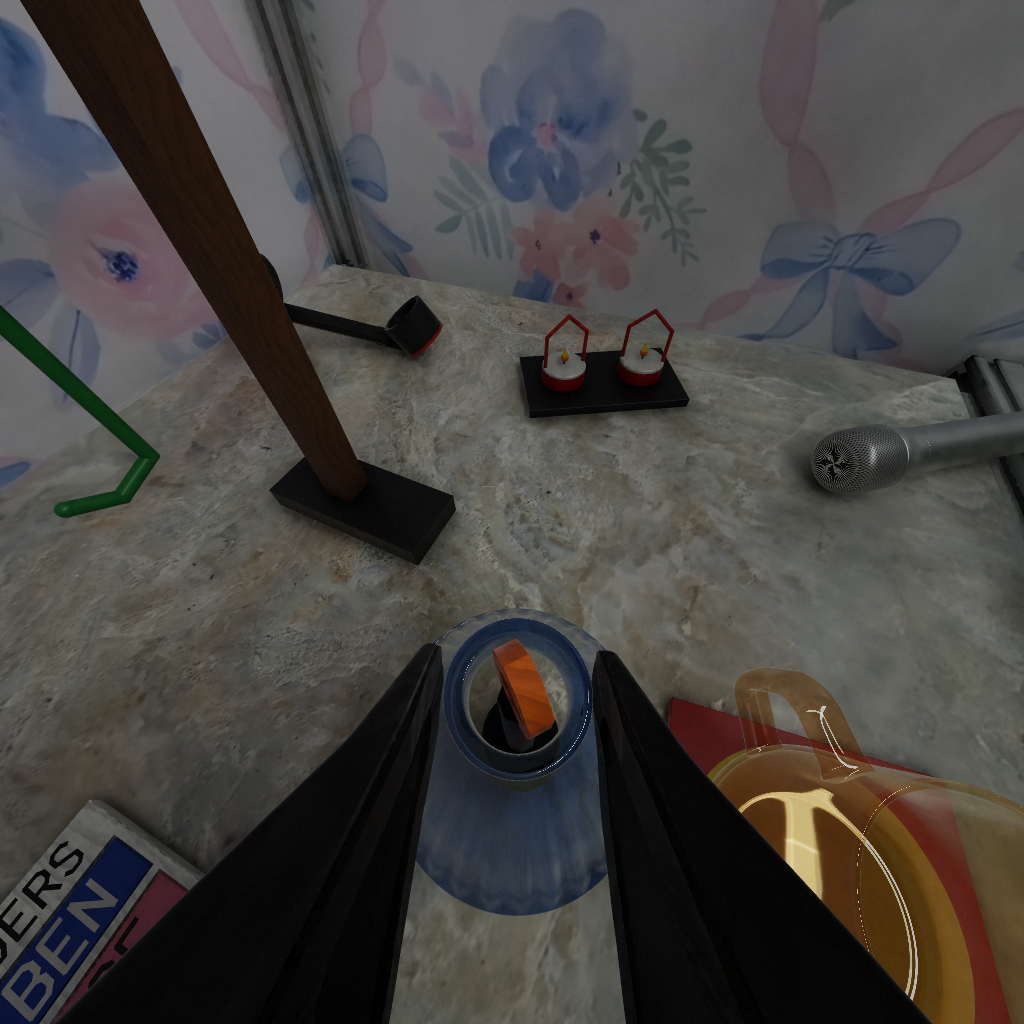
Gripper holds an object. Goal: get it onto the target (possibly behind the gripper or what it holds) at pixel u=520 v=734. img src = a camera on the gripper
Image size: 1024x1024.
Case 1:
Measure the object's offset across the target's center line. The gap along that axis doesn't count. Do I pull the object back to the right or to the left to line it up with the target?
right
